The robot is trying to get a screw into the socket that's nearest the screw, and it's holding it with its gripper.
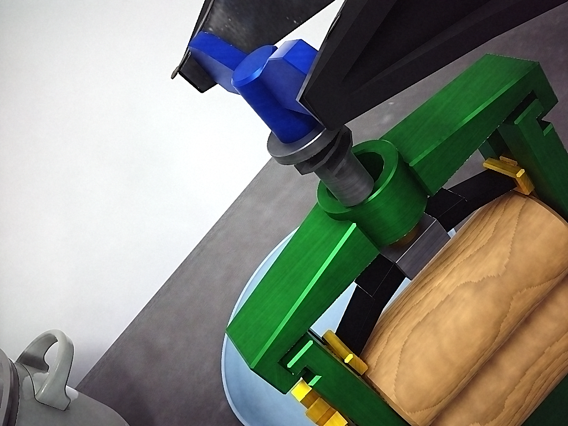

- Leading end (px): (359, 193)
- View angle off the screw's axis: 55°
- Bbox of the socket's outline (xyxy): [328, 150, 383, 199]
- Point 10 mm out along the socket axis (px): (337, 153)
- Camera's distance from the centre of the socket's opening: 19.4 cm
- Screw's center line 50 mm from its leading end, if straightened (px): (255, 72)

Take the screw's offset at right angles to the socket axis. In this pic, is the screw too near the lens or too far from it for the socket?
Too near

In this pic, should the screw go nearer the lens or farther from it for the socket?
Farther
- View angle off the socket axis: 56°
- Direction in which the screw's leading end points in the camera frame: [0.59, 0.62, 0.52]

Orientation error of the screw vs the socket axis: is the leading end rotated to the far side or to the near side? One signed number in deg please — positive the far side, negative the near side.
0
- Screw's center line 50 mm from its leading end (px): (257, 70)
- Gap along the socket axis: 0.7 mm

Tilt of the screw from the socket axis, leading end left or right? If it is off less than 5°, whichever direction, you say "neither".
neither

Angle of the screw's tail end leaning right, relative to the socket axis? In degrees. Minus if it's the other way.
1
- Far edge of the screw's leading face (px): (352, 185)
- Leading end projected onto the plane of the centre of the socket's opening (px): (360, 195)
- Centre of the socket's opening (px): (355, 174)
